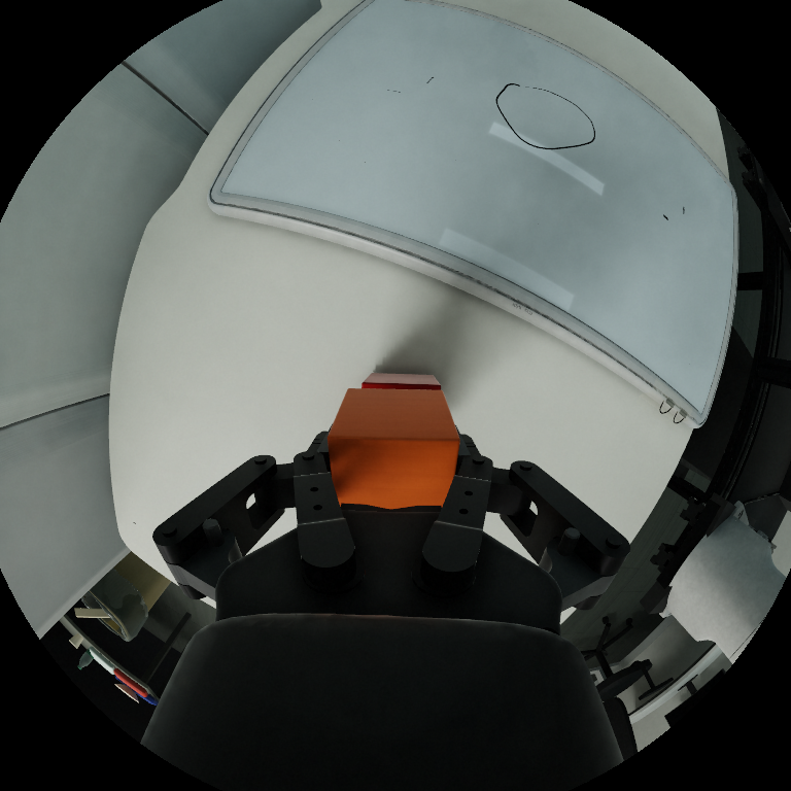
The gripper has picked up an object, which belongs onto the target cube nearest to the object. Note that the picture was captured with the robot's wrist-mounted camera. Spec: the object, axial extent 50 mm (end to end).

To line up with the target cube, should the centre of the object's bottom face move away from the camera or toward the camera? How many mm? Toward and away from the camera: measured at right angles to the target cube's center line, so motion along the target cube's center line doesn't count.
2.8 mm away

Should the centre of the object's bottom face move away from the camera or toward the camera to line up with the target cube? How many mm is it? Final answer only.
2.8 mm away

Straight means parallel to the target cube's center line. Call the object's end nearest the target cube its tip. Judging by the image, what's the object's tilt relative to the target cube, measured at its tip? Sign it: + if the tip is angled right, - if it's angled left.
-2°

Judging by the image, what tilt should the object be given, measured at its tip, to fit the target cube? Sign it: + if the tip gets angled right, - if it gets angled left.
2°

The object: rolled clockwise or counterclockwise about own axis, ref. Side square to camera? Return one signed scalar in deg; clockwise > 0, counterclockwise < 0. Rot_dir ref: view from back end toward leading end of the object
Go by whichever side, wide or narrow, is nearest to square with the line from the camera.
-1

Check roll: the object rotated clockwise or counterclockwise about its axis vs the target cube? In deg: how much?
0°

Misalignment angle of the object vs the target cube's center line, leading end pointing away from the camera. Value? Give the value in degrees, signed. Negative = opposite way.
-11

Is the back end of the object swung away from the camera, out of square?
Yes

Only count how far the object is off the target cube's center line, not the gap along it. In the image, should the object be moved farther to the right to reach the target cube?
Yes

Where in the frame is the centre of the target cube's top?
(400, 422)

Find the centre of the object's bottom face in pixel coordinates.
(394, 430)

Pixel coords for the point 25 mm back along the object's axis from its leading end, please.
(393, 456)

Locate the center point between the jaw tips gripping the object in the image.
(394, 444)

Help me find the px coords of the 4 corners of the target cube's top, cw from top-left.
(361, 382), (441, 385), (436, 459), (361, 456)

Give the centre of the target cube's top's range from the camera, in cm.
19.0 cm

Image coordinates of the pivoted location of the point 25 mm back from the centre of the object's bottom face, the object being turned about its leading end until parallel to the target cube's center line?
(392, 446)

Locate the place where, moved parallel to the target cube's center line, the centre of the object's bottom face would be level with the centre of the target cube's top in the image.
(395, 417)
